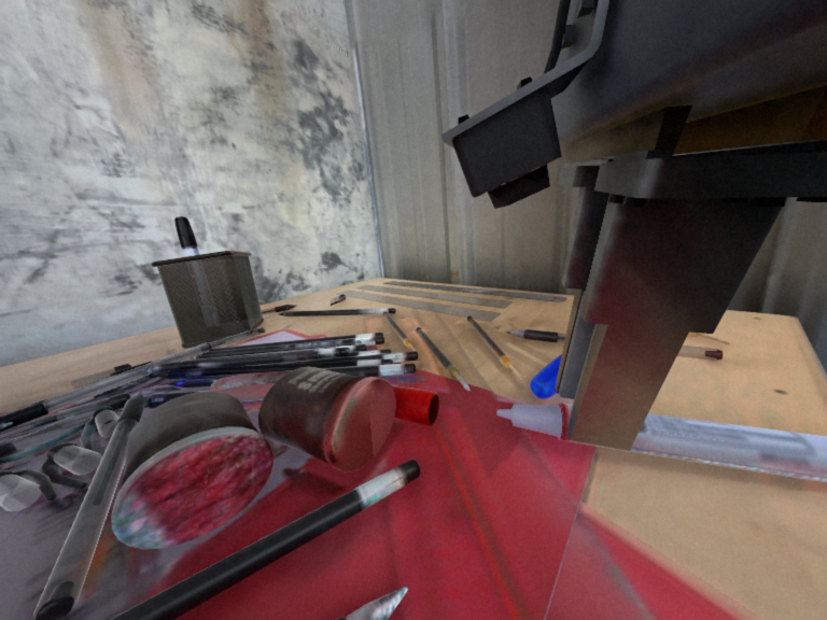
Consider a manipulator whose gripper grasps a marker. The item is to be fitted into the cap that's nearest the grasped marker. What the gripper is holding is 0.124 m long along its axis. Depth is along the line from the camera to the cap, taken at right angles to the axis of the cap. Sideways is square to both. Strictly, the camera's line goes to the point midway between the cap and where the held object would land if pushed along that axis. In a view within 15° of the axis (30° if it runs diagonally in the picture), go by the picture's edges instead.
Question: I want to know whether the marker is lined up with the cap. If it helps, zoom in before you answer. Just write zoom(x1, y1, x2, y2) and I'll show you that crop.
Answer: zoom(390, 300, 600, 510)
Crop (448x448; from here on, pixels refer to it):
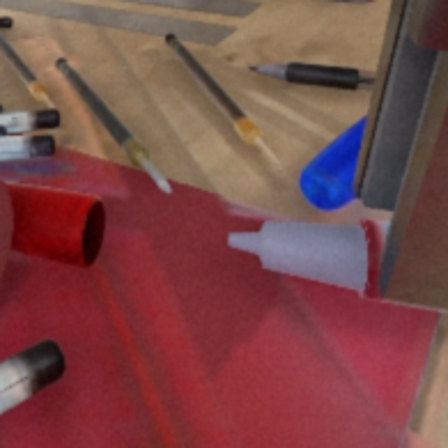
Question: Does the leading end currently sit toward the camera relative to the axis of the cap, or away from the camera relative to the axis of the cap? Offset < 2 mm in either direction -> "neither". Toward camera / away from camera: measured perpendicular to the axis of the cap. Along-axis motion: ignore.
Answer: Toward
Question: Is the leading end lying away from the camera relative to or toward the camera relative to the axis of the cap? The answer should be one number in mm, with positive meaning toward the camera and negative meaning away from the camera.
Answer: 3.3
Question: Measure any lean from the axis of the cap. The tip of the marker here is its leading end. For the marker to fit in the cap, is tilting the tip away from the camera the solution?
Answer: Yes
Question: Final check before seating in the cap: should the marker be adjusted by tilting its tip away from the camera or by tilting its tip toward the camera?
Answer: It should be adjusted by tilting its tip 9° away from the camera.
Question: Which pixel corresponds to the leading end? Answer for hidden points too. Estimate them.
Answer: (228, 239)
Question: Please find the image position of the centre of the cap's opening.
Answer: (94, 232)
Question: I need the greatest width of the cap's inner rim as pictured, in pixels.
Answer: 64 px
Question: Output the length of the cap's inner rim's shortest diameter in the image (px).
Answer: 20 px
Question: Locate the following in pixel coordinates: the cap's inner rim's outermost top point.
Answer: (99, 201)
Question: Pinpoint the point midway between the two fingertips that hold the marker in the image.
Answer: (421, 242)
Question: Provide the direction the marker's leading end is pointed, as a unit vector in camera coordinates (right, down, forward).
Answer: [-0.96, -0.05, 0.28]
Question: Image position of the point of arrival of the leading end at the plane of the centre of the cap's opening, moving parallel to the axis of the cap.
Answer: (92, 212)
